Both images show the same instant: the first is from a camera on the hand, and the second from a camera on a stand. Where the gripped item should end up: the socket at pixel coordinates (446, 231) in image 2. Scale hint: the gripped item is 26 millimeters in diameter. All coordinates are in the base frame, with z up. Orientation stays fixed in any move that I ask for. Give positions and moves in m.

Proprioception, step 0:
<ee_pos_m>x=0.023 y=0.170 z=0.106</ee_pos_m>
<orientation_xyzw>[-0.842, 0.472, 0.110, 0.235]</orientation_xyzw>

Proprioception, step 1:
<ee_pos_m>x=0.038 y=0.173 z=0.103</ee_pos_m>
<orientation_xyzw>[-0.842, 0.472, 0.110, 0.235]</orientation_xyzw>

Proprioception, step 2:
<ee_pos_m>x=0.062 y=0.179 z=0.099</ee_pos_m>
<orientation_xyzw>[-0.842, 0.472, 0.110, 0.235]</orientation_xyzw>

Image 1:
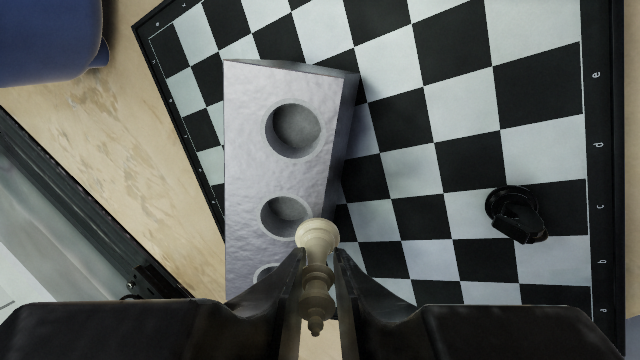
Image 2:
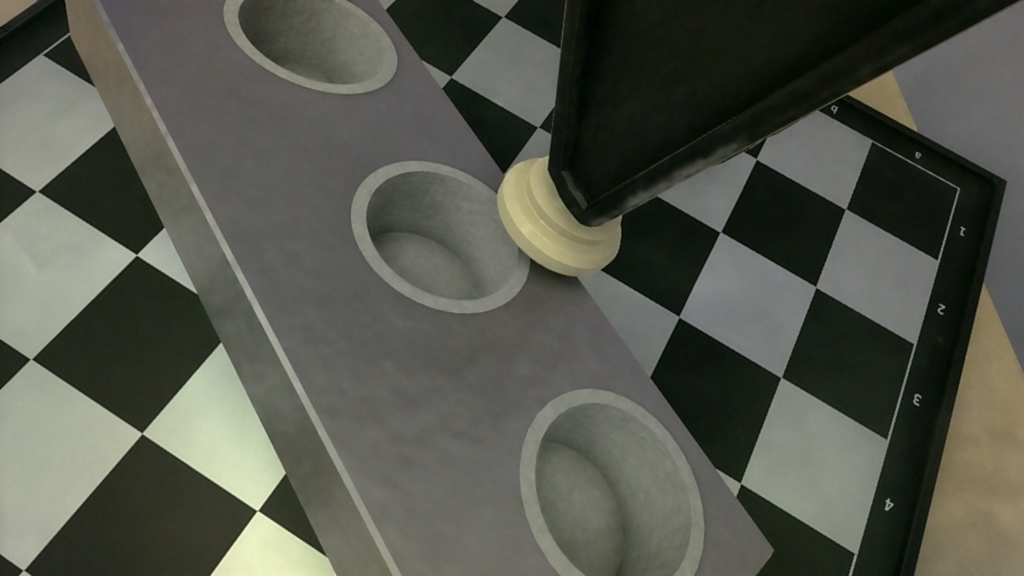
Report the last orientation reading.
[-0.842, 0.472, 0.110, 0.235]
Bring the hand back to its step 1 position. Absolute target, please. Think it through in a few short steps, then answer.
Now at x=0.062 y=0.179 z=0.099
Move by x=-0.024 y=-0.006 z=0.004
x: 0.062 - 0.024 = 0.038
y: 0.179 - 0.006 = 0.173
z: 0.099 + 0.004 = 0.103
Answer: x=0.038 y=0.173 z=0.103
